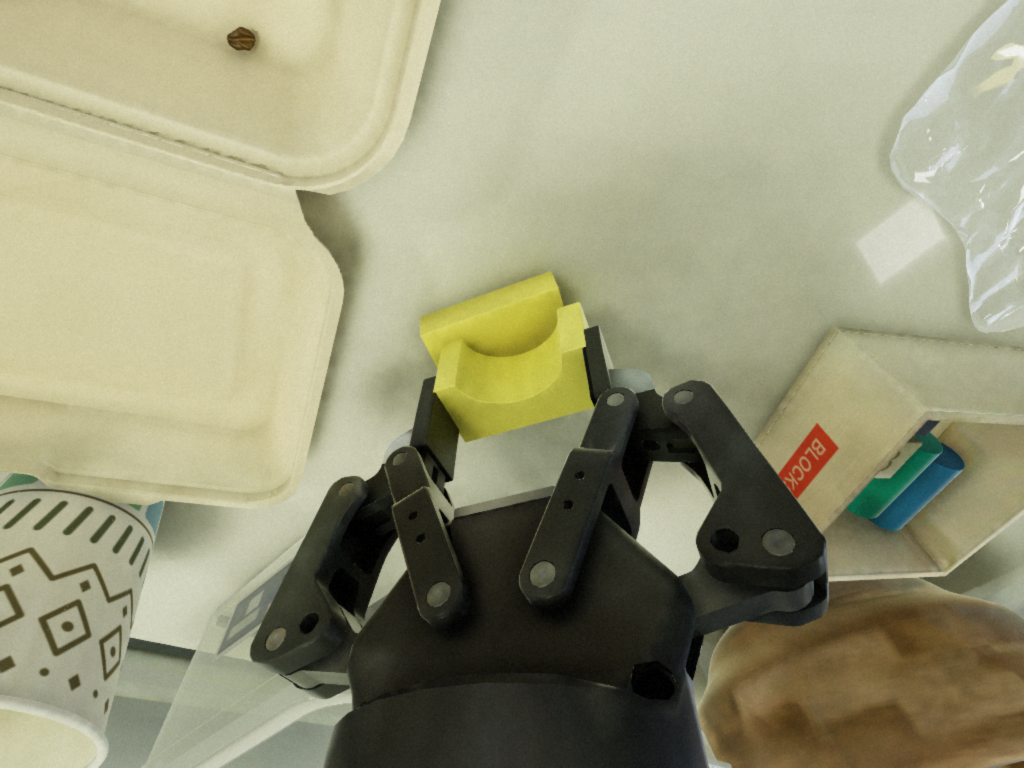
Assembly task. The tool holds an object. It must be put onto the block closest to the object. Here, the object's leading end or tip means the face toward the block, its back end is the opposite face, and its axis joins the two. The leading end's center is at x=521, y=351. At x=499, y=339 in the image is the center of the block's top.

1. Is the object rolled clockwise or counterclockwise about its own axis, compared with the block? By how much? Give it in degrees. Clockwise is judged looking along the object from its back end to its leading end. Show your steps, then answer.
Across its leading end, its midline runs from x=456, y=371 to x=590, y=330
Matched to the block, that would run from x=454, y=367 to x=591, y=334
So it's rolled about 5° counterclockwise
Answer: 5° counterclockwise
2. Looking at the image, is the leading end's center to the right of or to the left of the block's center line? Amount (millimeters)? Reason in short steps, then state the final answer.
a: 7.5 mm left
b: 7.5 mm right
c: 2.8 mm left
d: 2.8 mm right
Leading end at x=521, y=351, block at x=499, y=339
Gap along the axis ≈ 7.0 mm
Pushed straight on, it lands at x=518, y=341
Its miss has a component of 17.7 px right
Scale that way ≈ 2.37 px/mm
Offset = 17.7 / 2.37 = 7.5 mm
Answer: b
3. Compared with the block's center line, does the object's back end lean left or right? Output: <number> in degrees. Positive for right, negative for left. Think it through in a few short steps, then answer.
Leading end at x=521, y=351
20 mm back along its center line: x=521, y=382
If it were straight, that would be at x=530, y=381
The difference has a component of 8.8 px left
At about 2.59 px/mm, that's 8.8 / 2.59 = 3.4 mm
Its back end leans asin(3.4 / 20) = 10° that way, so its leading end points right
Answer: -10
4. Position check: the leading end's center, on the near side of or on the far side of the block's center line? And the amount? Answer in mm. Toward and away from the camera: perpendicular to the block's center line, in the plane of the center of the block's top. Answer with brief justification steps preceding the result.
Leading end at x=521, y=351, block at x=499, y=339
Gap along the axis ≈ 7.0 mm
Pushed straight on, it lands at x=518, y=341
Its miss has a component of 7.4 px to the far side
Scale that way ≈ 1.92 px/mm
Offset = 7.4 / 1.92 = 3.9 mm
Answer: 3.9 mm to the far side
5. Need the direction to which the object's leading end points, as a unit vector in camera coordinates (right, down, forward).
[0.02, -0.64, 0.77]
